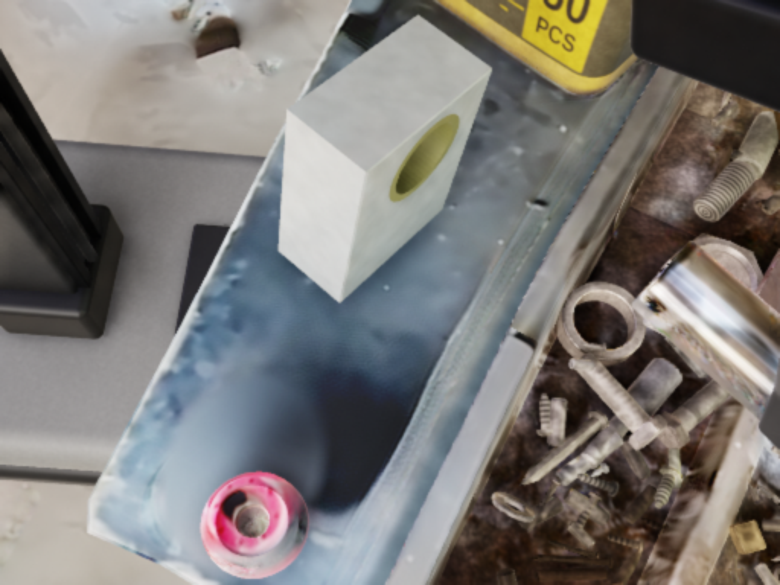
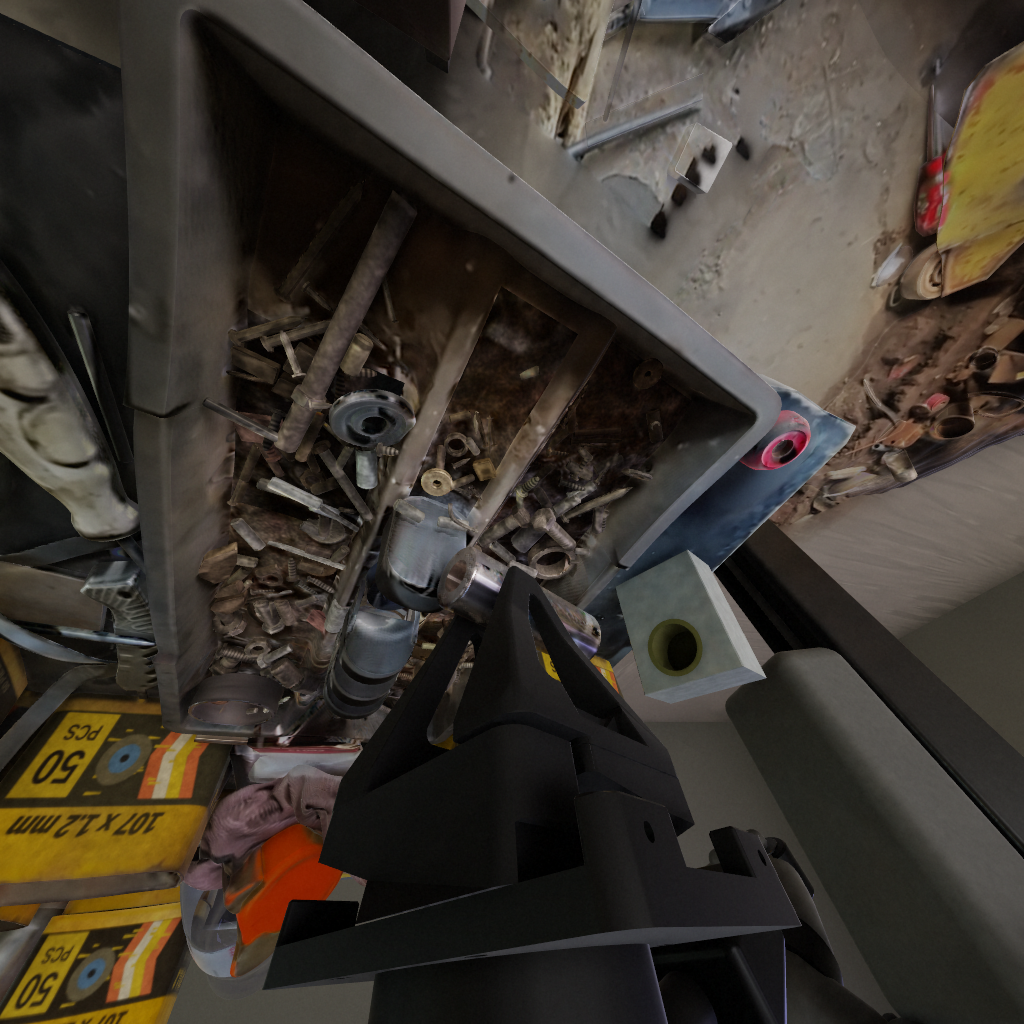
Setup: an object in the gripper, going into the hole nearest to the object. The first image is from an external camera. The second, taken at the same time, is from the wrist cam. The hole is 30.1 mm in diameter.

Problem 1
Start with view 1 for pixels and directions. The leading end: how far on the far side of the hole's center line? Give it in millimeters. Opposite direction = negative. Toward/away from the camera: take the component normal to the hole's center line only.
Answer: -3.3
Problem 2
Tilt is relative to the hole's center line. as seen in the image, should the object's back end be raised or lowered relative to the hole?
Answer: it should be raised.
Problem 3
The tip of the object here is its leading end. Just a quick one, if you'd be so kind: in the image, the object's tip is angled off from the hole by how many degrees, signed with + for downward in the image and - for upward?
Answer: -3.2°
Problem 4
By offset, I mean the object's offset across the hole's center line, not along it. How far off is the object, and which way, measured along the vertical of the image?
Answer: 16.8 mm toward the top
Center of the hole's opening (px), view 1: (424, 159)
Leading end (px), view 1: (660, 272)
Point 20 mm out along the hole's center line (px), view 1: (469, 193)
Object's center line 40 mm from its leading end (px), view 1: (764, 360)
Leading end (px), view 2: (580, 639)
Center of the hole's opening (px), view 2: (673, 646)
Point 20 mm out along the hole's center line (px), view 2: (657, 638)
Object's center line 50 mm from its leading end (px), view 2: (511, 605)
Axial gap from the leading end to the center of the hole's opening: 84.4 mm
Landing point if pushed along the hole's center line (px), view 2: (665, 672)
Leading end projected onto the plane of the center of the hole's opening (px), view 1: (452, 116)
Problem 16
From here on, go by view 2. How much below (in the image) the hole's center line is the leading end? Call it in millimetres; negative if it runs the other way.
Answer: 17.1
